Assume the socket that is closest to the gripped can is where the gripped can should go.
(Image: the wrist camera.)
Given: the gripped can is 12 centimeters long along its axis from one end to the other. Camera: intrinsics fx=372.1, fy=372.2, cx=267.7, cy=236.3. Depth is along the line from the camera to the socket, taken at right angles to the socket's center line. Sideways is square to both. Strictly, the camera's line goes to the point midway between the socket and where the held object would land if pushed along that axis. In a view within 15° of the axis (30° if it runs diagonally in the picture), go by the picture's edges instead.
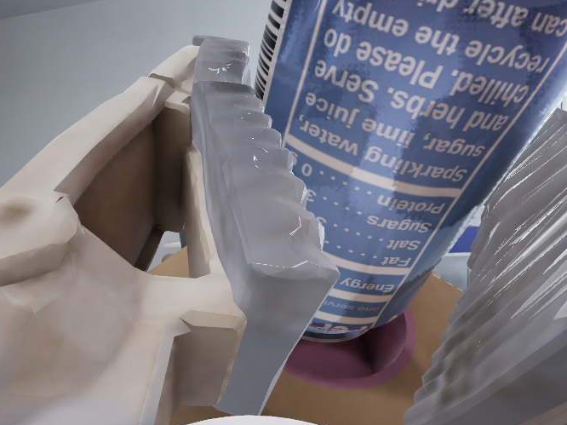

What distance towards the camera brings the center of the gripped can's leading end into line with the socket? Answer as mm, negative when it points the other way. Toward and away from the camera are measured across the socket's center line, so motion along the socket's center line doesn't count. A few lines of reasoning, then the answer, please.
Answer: Leading end at (307, 278), socket at (322, 297)
Gap along the axis ≈ 13.5 mm
Pushed straight in, it lands at (298, 302)
Its miss has a component of 14.3 px closer to the camera
Scale that way ≈ 1.84 px/mm
Offset = 14.3 / 1.84 = 7.8 mm
Final answer: -7.8
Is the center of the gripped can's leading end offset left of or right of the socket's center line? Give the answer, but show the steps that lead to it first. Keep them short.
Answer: Leading end at (307, 278), socket at (322, 297)
Gap along the axis ≈ 13.5 mm
Pushed straight in, it lands at (298, 302)
Its miss has a component of 20.7 px left
Scale that way ≈ 2.61 px/mm
Offset = 20.7 / 2.61 = 7.9 mm
Final answer: left
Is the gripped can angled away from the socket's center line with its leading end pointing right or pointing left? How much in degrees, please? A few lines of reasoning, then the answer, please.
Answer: Leading end at (307, 278)
50 mm back along its center line: (360, 154)
If it were straight, that would be at (358, 154)
The difference has a component of 2.3 px right
At about 3.65 px/mm, that's 2.3 / 3.65 = 0.6 mm
Its tail end leans asin(0.6 / 50) = 1° that way, so its leading end points left
Final answer: 1 degree left
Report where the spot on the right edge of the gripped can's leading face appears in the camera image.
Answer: (379, 311)
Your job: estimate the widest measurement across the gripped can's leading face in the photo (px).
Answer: 154
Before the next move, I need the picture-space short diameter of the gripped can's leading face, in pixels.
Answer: 104
